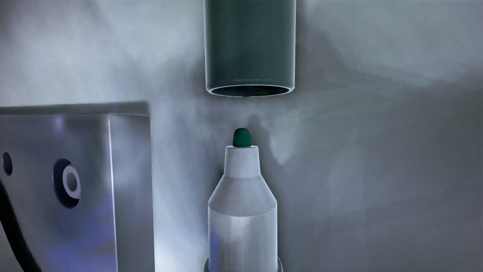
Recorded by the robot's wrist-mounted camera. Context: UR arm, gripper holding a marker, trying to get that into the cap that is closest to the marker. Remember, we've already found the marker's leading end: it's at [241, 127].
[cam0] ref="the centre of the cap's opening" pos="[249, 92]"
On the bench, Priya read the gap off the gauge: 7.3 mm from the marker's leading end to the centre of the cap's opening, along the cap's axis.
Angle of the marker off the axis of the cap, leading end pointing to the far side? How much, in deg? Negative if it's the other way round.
4

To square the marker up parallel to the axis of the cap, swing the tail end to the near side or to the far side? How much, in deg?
far side, 4 deg

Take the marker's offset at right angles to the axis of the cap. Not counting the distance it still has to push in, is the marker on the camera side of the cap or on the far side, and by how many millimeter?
On the far side, 2.9 mm.

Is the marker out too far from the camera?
Yes

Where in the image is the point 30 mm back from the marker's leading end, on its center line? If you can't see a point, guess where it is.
[242, 263]

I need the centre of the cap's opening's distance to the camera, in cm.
3.7 cm

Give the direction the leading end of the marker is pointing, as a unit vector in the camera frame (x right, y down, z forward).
[-0.01, -1.00, -0.02]

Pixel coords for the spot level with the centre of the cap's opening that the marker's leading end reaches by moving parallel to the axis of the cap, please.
[241, 94]
